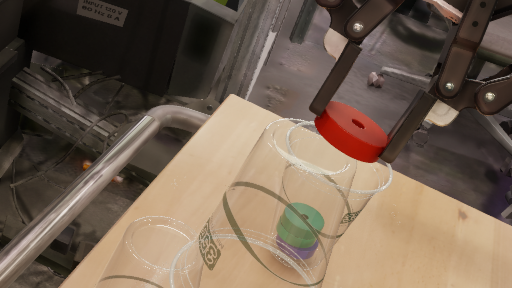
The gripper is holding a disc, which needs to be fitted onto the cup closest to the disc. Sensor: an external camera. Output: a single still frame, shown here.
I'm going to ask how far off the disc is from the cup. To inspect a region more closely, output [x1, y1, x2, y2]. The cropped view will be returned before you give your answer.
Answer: [230, 78, 440, 288]
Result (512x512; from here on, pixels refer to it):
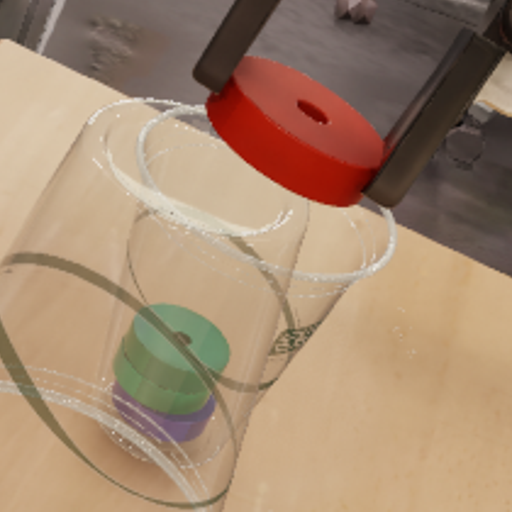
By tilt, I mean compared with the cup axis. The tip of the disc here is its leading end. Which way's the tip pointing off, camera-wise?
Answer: Toward the camera.
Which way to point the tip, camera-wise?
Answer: Away from the camera.
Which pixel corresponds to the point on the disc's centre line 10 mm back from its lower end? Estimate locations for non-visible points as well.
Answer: (309, 110)
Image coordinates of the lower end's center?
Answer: (283, 150)
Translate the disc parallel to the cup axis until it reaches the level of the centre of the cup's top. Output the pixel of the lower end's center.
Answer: (246, 225)
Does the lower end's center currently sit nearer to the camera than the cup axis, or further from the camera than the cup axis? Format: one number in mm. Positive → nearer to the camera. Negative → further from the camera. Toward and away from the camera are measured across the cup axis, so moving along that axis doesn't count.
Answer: 9
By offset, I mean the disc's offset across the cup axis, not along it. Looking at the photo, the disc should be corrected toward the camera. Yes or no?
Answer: No
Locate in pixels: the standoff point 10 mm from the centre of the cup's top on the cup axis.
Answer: (211, 139)
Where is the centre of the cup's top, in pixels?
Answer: (194, 176)
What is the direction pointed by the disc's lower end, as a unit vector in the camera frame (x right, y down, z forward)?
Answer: [-0.48, 0.78, 0.41]
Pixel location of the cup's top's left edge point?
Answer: (106, 135)
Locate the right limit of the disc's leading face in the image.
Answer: (361, 199)
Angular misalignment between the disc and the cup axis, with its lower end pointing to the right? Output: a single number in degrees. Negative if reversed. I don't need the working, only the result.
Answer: -8
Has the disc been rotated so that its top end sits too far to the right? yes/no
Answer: yes
